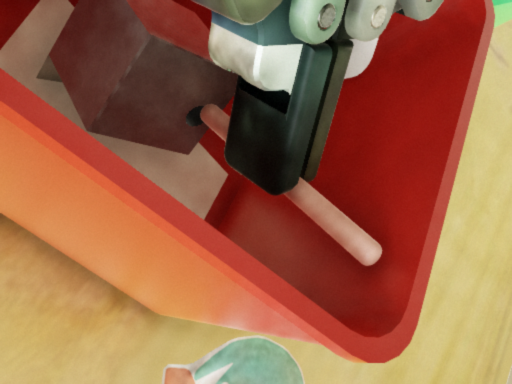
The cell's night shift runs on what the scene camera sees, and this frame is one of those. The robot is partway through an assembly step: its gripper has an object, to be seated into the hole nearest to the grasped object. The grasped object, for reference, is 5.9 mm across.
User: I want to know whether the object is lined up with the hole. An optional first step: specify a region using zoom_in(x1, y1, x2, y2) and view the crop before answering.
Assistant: zoom_in(140, 60, 240, 160)
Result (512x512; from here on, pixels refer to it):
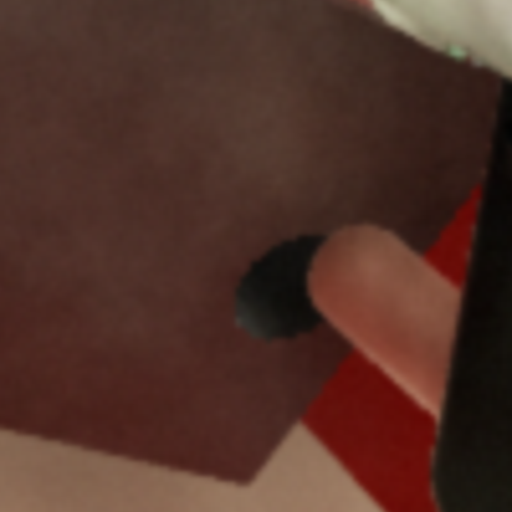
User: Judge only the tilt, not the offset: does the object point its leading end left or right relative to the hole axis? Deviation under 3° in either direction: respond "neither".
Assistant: Left
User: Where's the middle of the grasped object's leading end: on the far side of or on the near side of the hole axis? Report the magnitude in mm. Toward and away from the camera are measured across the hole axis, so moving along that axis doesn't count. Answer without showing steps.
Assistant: 2.7 mm to the near side
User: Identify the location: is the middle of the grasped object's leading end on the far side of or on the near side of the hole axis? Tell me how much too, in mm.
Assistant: 2.7 mm to the near side
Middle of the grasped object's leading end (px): x=338, y=257
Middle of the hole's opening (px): x=295, y=288
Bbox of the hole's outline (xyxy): [232, 235, 356, 340]
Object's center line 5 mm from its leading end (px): x=390, y=303
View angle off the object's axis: 50°
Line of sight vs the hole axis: 49°
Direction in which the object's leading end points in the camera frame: [-0.63, -0.59, 0.51]
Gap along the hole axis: 2.2 mm
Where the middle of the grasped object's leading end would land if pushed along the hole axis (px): x=320, y=233
